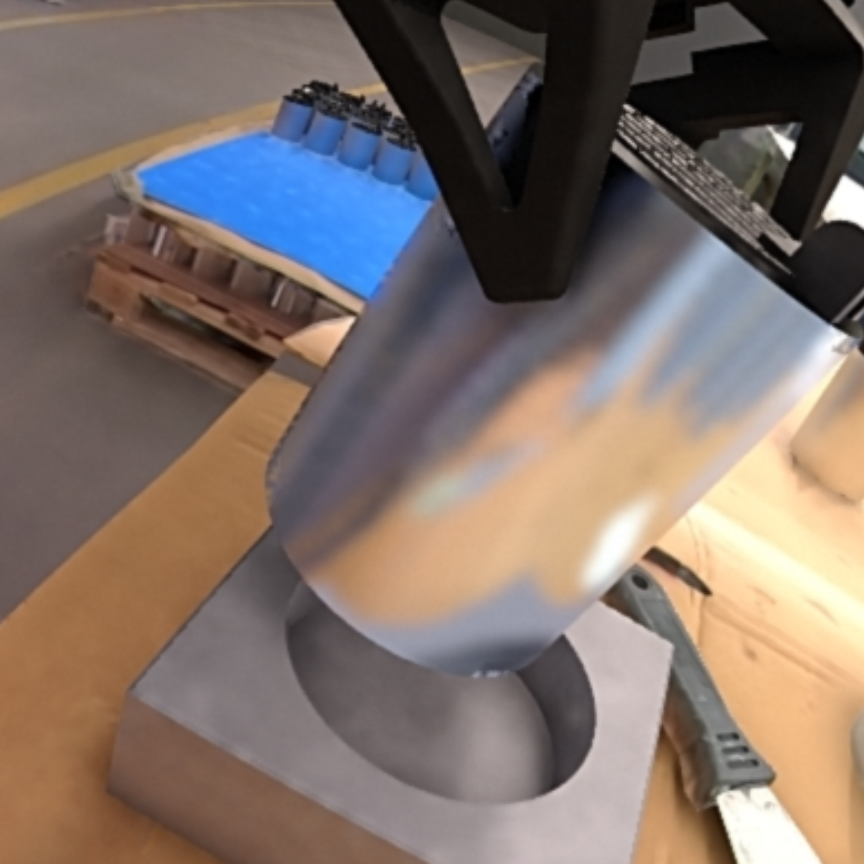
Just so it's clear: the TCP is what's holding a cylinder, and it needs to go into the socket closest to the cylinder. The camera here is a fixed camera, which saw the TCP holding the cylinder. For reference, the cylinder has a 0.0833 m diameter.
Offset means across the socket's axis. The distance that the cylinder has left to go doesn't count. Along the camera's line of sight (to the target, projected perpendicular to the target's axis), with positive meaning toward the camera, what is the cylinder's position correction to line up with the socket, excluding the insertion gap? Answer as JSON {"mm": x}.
{"mm": 13.5}

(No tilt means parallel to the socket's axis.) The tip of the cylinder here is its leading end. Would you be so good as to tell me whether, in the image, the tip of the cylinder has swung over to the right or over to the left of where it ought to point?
It has swung 9.3° over to the left.

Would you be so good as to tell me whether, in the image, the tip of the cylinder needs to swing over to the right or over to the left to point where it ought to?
It needs to swing 9.3° over to the right.

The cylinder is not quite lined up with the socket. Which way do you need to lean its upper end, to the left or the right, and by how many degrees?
To the left, 9.3°

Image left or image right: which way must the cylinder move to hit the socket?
Image right

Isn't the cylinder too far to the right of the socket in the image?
No

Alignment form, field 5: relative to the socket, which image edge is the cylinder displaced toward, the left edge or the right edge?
Left edge
